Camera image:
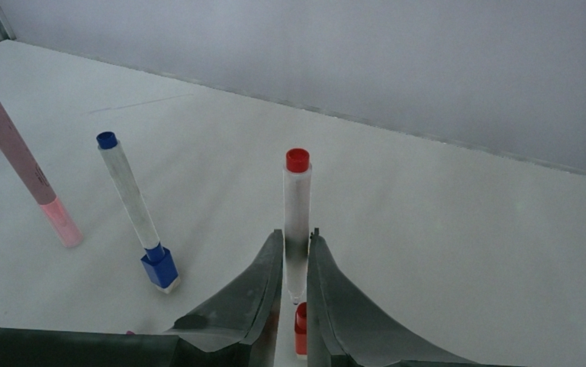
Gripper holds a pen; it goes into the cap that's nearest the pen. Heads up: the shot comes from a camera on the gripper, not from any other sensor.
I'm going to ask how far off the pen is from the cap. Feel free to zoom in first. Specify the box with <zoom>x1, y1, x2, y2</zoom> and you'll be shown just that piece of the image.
<zoom>230, 240, 330, 340</zoom>
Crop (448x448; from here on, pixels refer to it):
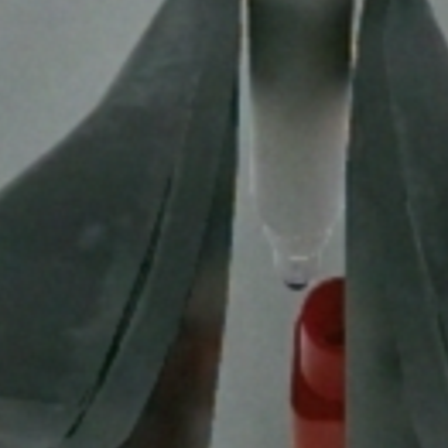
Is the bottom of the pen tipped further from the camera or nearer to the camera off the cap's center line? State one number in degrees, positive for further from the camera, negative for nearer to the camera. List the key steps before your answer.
If it were straight, the pen would be seen about 30° from end-on
It's seen about 31° from end-on
Its rear end leans 31 - 30 = 1° further from the camera, so its bottom points nearer to the camera
Answer: -1
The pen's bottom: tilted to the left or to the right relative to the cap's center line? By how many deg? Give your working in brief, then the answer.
Bottom at [297, 282]
30 mm back along its center line: [299, 108]
If it were straight, that would be at [294, 110]
The difference has a component of 5.1 px to the right
At about 10.77 px/mm, that's 5.1 / 10.77 = 0.5 mm
Its rear end leans asin(0.5 / 30) = 1° that way, so its bottom points to the left
Answer: 1° left
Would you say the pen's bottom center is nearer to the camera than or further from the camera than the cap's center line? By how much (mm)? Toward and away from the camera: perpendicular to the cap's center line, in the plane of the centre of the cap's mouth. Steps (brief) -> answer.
Bottom at [297, 282], cap at [343, 313]
Gap along the axis ≈ 2.5 mm
Pushed straight in, it lands at [297, 295]
Its miss has a component of 18.4 px further from the camera
Scale that way ≈ 8.71 px/mm
Offset = 18.4 / 8.71 = 2.1 mm
Answer: 2.1 mm further
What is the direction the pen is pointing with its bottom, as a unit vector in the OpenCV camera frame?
[0.00, 0.75, 0.66]
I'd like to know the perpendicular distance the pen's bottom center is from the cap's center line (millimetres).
5.3
